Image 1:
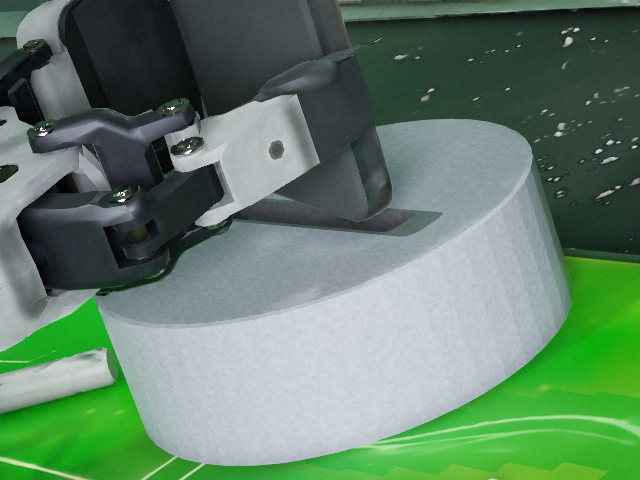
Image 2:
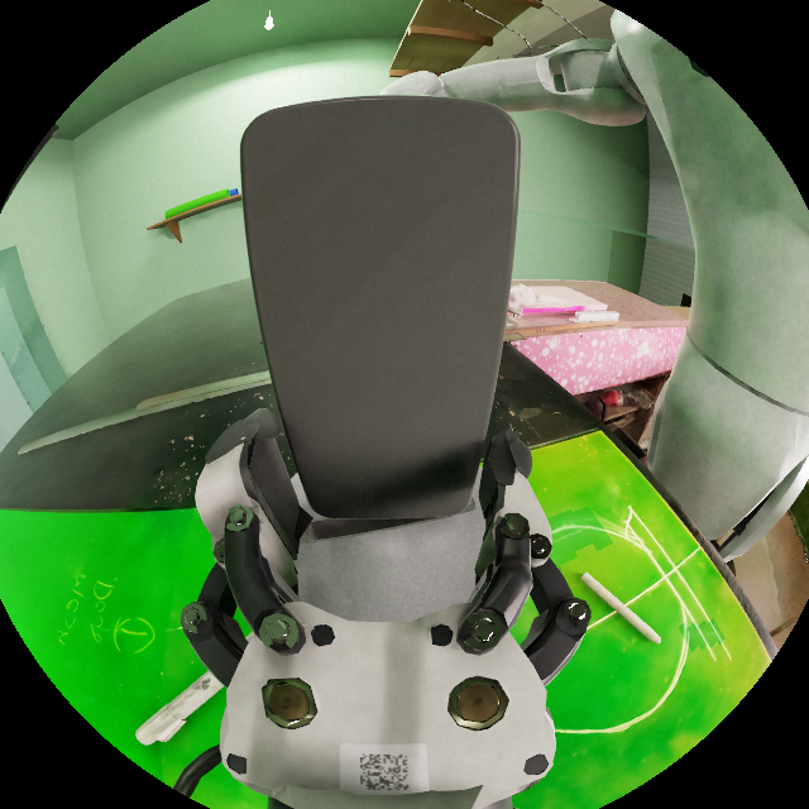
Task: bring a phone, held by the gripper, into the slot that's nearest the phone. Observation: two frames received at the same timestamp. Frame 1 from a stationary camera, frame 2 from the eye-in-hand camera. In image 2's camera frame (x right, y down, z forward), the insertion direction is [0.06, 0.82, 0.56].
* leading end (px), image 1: [312, 198]
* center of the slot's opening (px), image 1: [309, 214]
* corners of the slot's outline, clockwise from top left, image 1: [209, 216], [238, 198], [418, 213], [389, 232]
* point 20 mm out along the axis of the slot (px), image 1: [288, 152]
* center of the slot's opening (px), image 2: [382, 519]
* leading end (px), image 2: [390, 512]
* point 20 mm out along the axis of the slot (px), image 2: [377, 495]
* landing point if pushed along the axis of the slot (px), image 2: [391, 518]
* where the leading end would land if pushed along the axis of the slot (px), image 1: [318, 216]

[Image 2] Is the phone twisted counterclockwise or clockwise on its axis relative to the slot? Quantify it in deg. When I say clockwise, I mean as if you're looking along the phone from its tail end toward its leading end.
clockwise, 10°

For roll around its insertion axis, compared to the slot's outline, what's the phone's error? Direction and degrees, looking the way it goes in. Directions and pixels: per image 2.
Clockwise 10°

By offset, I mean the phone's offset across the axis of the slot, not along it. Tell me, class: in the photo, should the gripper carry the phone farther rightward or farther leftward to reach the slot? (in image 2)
It should carry it farther leftward.

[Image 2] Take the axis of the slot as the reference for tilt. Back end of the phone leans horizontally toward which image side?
Right

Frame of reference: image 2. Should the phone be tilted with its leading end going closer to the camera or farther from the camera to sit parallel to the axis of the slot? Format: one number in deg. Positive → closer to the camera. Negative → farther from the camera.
1

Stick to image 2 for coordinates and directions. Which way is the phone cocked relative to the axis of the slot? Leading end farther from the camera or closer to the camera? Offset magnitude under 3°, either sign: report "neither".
neither

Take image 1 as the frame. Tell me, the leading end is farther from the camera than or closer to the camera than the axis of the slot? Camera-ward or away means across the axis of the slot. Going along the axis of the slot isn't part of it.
closer

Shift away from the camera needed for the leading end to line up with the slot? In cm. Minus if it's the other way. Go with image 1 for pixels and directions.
0.41
